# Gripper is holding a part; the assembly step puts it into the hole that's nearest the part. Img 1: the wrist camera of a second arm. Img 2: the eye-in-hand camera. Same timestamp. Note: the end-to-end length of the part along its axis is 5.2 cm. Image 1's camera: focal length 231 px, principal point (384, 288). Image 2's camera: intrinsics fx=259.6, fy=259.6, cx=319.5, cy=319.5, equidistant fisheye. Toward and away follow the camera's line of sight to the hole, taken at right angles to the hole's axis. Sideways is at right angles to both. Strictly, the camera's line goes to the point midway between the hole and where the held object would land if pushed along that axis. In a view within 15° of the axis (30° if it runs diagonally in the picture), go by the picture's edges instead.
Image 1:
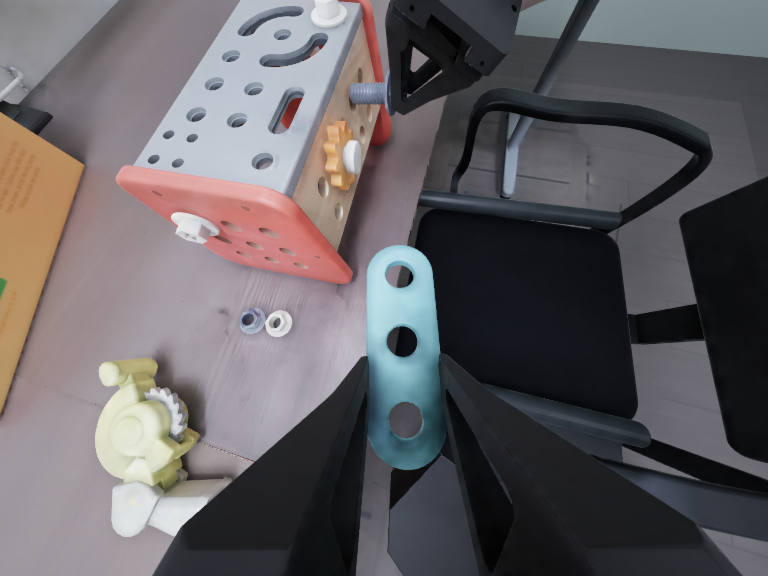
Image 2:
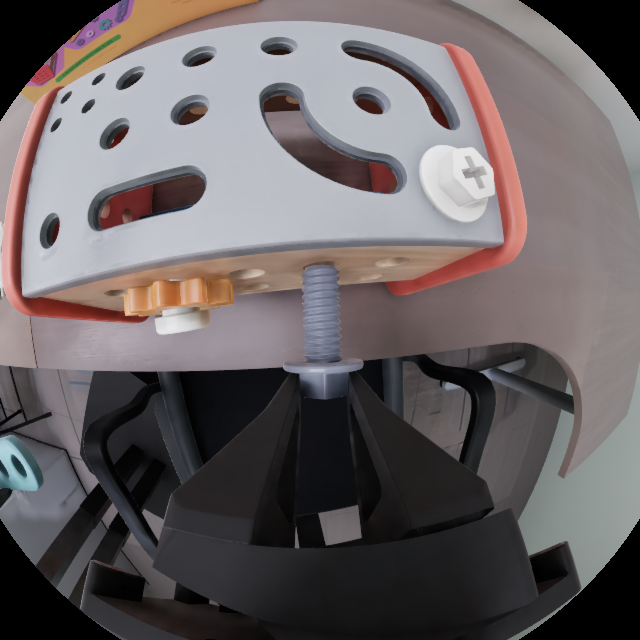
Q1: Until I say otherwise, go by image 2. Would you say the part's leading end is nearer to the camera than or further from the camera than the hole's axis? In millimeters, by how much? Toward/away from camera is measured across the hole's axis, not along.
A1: Nearer, 9.8 mm

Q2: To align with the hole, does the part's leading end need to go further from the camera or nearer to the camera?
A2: Further

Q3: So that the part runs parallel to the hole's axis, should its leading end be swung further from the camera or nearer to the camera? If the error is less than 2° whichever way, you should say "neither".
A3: neither
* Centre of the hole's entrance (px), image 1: (352, 103)
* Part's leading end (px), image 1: (352, 93)
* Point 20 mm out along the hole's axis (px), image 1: (371, 101)
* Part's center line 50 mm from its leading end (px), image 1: (402, 92)
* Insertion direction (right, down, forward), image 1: [-0.96, -0.13, 0.26]
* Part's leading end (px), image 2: (321, 268)
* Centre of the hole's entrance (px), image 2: (321, 266)
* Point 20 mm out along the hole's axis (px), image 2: (326, 309)
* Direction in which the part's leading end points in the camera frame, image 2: [-0.03, -1.00, 0.05]
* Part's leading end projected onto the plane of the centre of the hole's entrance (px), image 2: (320, 260)
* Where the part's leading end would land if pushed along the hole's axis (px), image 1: (349, 93)

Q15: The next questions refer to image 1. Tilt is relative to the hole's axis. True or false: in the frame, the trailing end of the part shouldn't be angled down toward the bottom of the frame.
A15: True
